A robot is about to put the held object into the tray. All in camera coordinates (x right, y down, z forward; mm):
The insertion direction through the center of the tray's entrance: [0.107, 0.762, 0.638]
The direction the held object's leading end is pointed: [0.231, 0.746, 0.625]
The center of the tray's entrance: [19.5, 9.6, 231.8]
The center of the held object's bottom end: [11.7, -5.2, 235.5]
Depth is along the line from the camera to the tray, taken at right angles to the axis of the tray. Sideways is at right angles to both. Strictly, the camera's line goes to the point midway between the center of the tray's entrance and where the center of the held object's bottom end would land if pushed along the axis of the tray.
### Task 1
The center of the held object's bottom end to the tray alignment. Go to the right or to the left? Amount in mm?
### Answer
6.7 mm right
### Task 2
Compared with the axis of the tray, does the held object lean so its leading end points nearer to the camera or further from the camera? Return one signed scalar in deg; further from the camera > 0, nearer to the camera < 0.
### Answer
0.0
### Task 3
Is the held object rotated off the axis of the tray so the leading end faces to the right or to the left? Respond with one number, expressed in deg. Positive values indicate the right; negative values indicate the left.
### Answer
7.2
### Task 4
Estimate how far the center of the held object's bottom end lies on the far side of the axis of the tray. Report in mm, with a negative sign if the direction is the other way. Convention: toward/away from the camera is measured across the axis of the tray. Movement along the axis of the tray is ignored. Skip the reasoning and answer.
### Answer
12.4
